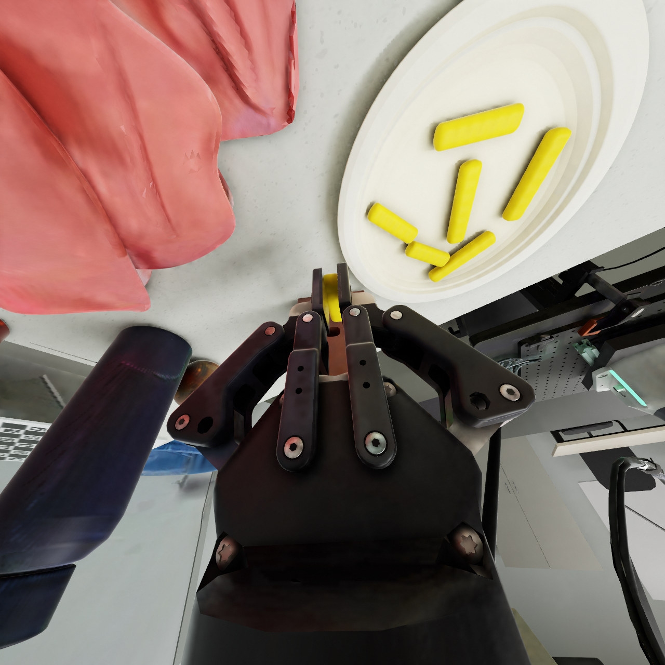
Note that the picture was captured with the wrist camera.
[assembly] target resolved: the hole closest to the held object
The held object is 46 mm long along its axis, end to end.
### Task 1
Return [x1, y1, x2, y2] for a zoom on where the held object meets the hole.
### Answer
[280, 250, 380, 350]
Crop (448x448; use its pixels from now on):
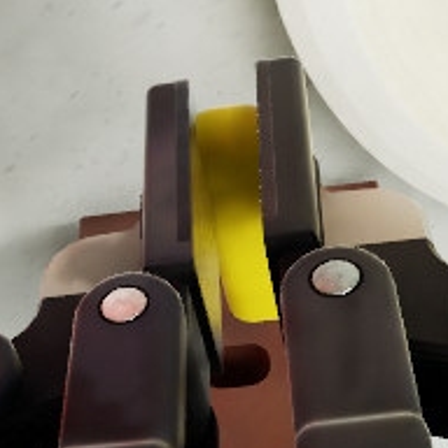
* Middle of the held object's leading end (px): (265, 305)
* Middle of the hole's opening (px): (235, 366)
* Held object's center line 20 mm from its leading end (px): (250, 236)
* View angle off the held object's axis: 34.3 degrees
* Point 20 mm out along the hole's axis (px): (219, 296)
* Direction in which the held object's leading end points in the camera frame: [0.14, 0.50, 0.86]
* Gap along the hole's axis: 17.4 mm
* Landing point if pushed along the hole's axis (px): (276, 366)
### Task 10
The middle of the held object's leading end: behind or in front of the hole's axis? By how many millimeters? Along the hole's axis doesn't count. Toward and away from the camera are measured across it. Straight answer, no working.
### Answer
2.1 mm in front
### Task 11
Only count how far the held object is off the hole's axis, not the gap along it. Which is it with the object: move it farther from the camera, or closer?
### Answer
Move it farther from the camera, 2.1 mm.
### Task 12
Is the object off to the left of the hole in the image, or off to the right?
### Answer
It's off to the right.
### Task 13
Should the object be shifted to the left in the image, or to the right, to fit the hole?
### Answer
It should be shifted to the left.
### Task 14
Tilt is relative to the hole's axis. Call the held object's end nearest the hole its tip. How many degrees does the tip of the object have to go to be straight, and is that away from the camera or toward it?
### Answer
8.5°, toward the camera
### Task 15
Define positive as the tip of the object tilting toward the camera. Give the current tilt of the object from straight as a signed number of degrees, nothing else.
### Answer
-8.5
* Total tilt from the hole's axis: 8.6 degrees
